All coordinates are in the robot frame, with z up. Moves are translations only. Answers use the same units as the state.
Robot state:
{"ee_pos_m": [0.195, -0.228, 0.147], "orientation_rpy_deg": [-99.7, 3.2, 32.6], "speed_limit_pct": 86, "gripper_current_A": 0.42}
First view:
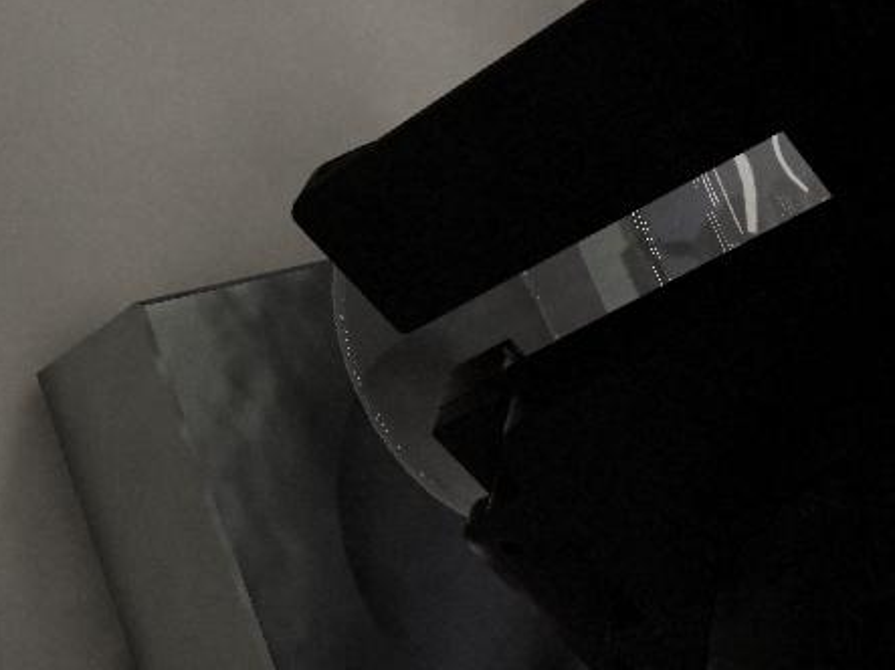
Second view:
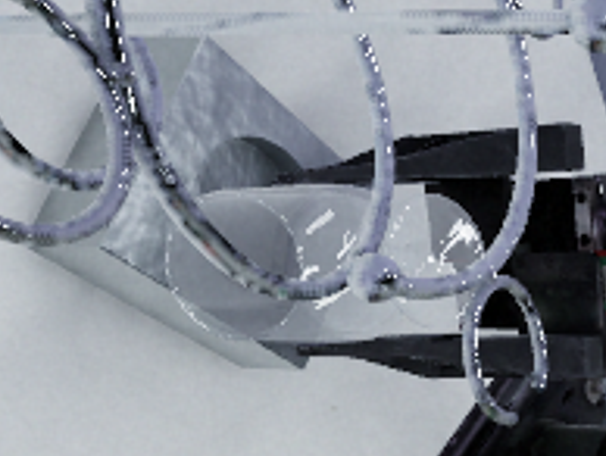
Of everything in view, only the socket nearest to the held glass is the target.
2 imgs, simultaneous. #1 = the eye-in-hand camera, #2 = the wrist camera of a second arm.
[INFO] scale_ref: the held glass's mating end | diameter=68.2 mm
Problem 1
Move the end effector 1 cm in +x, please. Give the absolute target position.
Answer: [0.205, -0.228, 0.147]
